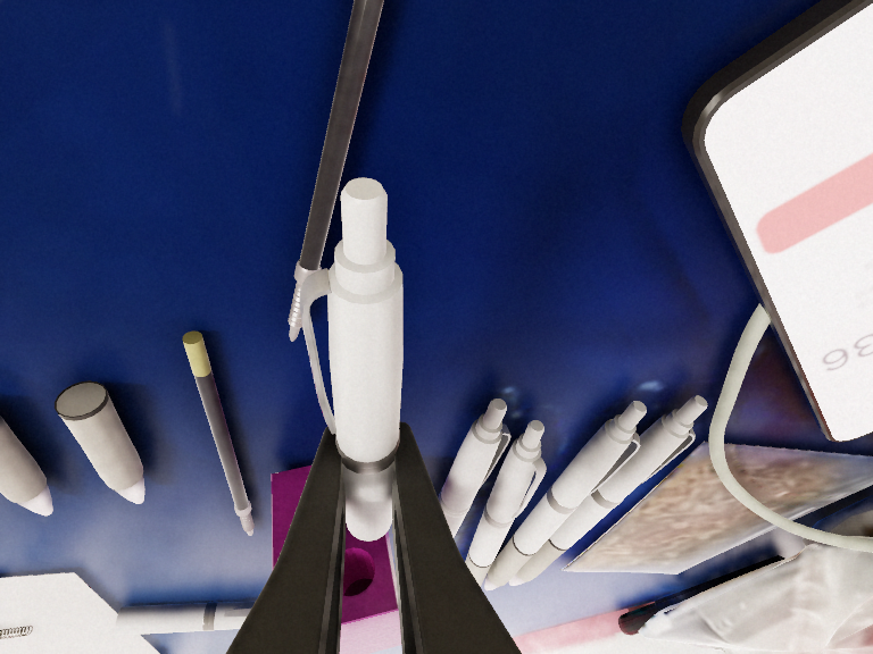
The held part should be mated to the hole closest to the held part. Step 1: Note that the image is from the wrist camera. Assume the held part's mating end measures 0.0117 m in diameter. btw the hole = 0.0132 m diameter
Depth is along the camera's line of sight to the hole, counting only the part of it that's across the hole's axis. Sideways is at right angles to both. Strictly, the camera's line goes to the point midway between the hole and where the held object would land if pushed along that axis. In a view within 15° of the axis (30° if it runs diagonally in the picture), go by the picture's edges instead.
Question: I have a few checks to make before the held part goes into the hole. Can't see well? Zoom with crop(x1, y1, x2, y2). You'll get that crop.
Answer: crop(240, 374, 520, 654)
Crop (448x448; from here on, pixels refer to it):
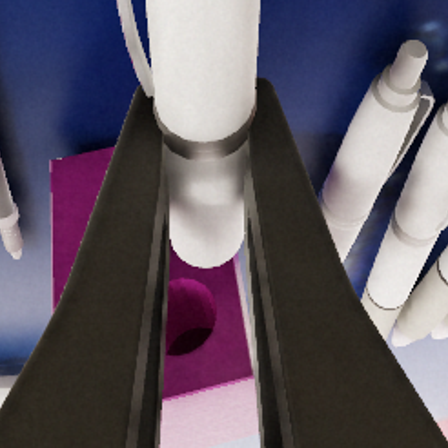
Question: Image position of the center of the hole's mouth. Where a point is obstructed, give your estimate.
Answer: (179, 315)
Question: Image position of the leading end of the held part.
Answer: (207, 230)
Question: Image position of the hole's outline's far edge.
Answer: (168, 281)
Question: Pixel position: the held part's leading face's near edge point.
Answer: (219, 265)
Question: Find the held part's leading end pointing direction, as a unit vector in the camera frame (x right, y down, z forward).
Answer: [-0.08, 0.65, 0.76]
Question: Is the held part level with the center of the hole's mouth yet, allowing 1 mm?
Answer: no
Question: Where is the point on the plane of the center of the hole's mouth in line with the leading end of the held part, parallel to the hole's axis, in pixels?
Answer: (226, 297)
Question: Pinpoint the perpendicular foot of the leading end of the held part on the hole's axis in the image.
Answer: (152, 250)
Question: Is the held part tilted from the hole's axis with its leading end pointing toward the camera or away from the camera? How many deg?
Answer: 6.4° away
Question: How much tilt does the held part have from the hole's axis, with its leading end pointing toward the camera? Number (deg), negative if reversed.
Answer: -6.4
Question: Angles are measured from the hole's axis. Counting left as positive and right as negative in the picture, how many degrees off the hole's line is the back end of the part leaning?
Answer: -4.6°
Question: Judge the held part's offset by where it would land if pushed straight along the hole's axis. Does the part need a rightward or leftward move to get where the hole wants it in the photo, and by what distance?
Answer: Leftward, 8.6 mm
